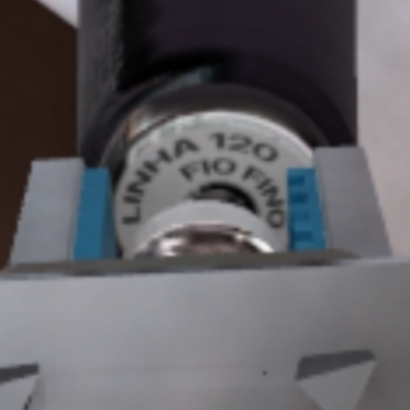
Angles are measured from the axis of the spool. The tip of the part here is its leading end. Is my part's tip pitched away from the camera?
Yes.
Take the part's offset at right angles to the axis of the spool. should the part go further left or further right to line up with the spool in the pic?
further right
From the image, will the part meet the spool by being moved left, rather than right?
No
